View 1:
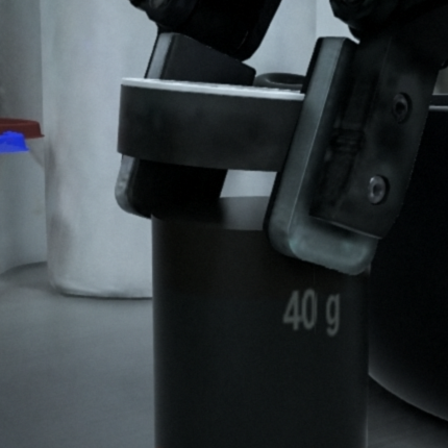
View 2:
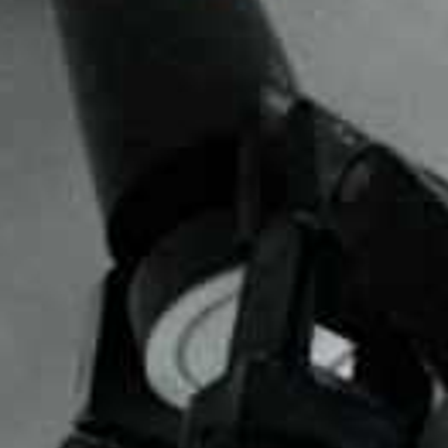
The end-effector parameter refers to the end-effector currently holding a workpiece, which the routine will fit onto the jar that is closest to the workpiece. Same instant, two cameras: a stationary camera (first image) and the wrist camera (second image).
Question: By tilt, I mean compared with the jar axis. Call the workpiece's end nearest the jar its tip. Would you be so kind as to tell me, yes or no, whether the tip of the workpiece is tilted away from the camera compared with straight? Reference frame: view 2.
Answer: Yes
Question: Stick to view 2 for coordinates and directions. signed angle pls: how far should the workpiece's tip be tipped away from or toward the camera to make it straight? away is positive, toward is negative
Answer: -4°
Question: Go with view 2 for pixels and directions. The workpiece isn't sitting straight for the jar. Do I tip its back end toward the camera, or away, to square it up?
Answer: Away
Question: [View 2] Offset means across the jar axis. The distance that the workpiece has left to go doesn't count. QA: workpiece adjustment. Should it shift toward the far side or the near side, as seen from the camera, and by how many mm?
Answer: Near side, 6 mm
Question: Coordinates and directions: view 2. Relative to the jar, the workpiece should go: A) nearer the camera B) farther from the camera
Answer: A
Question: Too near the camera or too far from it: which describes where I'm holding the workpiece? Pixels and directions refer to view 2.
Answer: Too far from it.
